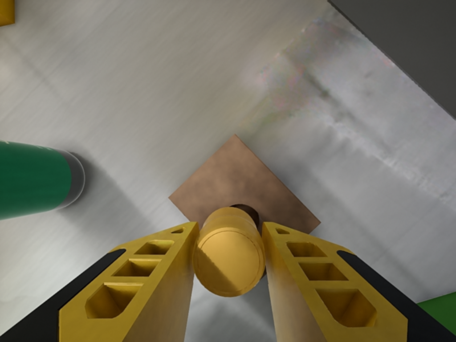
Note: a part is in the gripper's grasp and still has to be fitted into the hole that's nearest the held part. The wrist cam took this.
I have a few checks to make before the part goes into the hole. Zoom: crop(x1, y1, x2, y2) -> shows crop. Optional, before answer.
crop(160, 140, 290, 270)
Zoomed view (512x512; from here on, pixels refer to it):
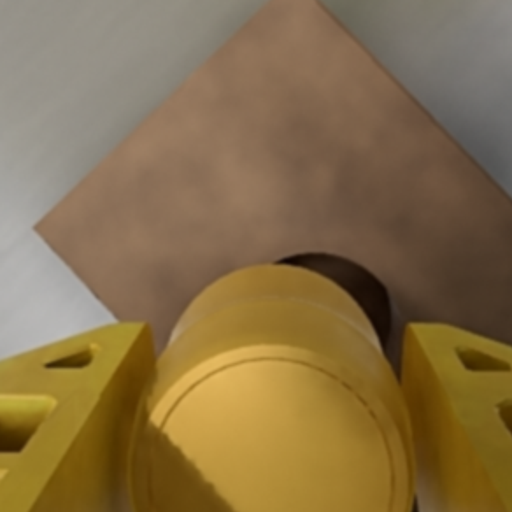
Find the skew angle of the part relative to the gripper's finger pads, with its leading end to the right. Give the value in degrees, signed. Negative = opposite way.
-1
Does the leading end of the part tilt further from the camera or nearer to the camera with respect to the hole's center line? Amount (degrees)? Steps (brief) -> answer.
Leading end at (274, 371)
30 mm back along its center line: (271, 464)
If it were straight, that would be at (265, 459)
The difference has a component of 4.8 px further from the camera
At about 8.92 px/mm, that's 4.8 / 8.92 = 0.5 mm
Its back end leans asin(0.5 / 30) = 1° that way, so its leading end points nearer to the camera
So: nearer, 1°
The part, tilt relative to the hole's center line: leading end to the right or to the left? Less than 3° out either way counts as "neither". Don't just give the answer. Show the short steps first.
Leading end at (274, 371)
30 mm back along its center line: (271, 464)
If it were straight, that would be at (265, 459)
The difference has a component of 5.7 px to the right
At about 8.81 px/mm, that's 5.7 / 8.81 = 0.6 mm
Its back end leans asin(0.6 / 30) = 1° that way, so its leading end points to the left
So: neither
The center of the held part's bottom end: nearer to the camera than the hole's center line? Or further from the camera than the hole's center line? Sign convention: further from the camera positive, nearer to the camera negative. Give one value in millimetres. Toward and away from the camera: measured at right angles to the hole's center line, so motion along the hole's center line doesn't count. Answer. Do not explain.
-6.1
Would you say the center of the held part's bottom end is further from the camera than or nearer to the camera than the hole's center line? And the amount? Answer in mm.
nearer, 6.1 mm
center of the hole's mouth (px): (315, 341)
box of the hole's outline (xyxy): [227, 252, 404, 430]
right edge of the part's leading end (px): (382, 371)
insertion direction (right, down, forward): [0.04, 0.02, 1.00]
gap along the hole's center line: 37.3 mm
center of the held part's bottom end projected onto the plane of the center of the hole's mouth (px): (279, 311)
